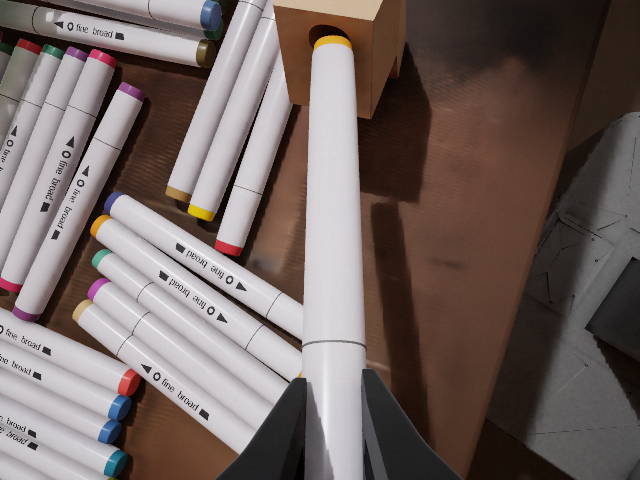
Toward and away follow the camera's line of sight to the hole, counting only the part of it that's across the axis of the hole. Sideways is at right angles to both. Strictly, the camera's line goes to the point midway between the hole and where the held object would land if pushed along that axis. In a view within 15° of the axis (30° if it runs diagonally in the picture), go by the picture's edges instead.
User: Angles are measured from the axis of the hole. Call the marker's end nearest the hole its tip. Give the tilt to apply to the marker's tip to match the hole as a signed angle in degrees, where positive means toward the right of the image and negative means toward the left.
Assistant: +17°
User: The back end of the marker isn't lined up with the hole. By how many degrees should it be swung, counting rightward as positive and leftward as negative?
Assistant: -17°
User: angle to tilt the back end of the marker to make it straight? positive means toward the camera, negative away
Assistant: -8°
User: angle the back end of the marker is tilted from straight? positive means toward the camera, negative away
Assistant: +8°
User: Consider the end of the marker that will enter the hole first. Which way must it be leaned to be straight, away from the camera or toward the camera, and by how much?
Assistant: Toward the camera, 8°
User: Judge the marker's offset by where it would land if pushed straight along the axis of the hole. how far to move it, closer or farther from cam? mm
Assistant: farther, 1 mm
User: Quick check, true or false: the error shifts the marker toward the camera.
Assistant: True
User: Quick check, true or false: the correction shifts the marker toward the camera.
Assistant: False
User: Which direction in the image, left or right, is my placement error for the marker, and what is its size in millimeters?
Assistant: Right, 2 mm
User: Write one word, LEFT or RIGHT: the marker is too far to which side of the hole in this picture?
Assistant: RIGHT
